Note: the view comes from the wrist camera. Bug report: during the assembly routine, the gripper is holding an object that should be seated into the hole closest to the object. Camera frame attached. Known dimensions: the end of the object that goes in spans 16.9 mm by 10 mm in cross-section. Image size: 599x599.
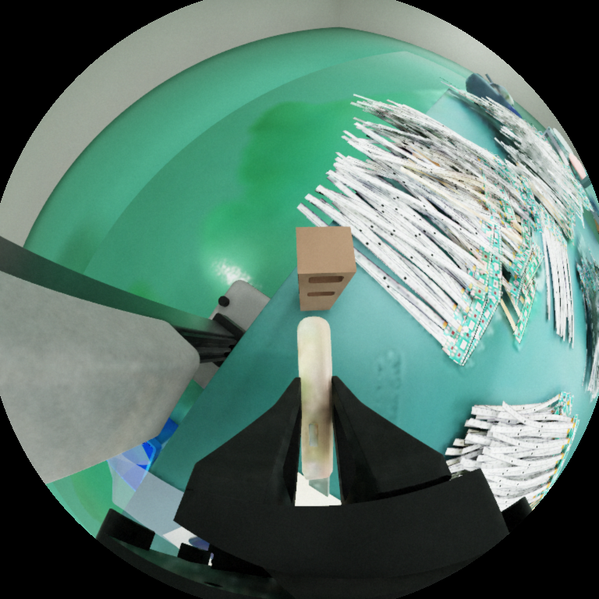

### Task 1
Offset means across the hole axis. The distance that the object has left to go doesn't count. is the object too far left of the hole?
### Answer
yes

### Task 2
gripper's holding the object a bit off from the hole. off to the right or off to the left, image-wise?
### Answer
to the left

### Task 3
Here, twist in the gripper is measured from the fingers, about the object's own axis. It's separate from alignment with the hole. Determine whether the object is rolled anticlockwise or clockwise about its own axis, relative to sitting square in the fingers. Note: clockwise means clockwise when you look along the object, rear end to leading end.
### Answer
Anticlockwise

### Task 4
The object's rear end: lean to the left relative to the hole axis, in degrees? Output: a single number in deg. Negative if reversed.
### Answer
0

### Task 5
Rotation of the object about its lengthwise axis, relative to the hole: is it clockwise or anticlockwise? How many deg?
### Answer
Anticlockwise, 23°

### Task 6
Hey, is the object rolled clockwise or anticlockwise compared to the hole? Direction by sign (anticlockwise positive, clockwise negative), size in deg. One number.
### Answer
+23

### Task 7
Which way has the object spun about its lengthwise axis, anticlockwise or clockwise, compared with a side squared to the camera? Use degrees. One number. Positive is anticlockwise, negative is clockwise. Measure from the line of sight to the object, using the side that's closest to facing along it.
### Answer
+20

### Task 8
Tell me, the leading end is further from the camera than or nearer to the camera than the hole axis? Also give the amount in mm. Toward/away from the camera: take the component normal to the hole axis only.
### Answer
Further, 3.4 mm
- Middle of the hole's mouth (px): (325, 279)
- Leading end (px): (313, 317)
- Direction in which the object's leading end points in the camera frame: [-0.03, -0.98, 0.21]
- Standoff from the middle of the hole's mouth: 19.4 mm
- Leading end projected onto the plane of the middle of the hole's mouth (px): (311, 282)
